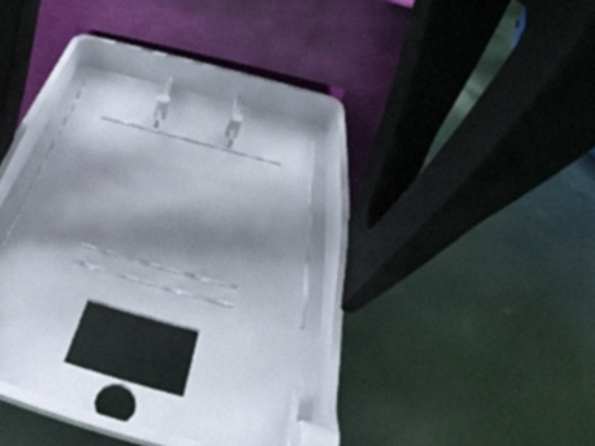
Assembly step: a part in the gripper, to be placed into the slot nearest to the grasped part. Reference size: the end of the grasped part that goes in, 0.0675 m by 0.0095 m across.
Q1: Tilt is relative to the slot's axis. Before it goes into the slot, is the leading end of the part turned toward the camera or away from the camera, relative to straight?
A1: toward
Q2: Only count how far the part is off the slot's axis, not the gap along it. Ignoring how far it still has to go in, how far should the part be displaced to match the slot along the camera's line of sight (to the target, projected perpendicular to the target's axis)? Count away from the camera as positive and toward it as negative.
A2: -0.8 mm
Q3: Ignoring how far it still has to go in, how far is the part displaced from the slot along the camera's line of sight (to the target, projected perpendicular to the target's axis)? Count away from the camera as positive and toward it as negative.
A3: +0.8 mm
